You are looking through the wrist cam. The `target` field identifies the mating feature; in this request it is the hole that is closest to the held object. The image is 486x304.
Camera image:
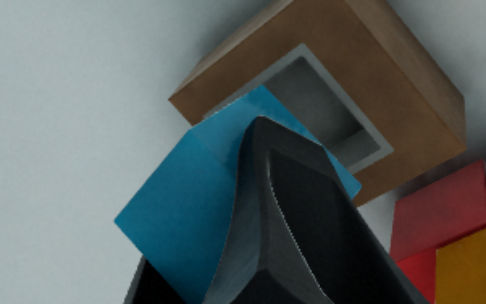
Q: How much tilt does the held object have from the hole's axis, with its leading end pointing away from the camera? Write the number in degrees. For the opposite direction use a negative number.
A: 4
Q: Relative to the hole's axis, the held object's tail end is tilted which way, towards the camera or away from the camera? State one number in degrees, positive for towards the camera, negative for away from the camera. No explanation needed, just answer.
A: 4
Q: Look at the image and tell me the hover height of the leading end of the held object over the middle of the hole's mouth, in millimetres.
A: 30.1
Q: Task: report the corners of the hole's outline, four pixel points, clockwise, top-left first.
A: (213, 118), (301, 54), (381, 148), (288, 201)
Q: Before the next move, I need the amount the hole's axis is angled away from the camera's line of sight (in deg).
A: 32
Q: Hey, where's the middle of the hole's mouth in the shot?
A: (294, 133)
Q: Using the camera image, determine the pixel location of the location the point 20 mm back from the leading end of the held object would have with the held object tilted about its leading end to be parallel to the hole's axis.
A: (253, 215)
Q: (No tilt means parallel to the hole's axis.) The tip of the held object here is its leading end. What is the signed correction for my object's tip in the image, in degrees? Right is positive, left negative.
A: -14°
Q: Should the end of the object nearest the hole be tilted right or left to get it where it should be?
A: left
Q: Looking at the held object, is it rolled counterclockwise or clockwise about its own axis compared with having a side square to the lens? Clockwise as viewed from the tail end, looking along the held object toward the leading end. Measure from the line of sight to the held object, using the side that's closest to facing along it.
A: Counterclockwise
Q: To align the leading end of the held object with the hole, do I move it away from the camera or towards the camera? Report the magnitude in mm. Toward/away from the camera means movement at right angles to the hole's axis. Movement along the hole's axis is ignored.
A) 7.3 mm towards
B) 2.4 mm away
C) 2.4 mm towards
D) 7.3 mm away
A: B
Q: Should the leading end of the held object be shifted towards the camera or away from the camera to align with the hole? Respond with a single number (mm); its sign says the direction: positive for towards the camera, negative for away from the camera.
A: -2.4
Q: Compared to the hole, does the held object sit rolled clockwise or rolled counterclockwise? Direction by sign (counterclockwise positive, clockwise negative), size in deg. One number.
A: 12
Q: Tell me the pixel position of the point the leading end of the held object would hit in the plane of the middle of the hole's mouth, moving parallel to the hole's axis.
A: (291, 125)
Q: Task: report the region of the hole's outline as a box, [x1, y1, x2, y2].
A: [213, 54, 381, 201]
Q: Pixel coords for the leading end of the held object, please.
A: (270, 174)
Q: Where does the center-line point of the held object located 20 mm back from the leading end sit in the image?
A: (238, 203)
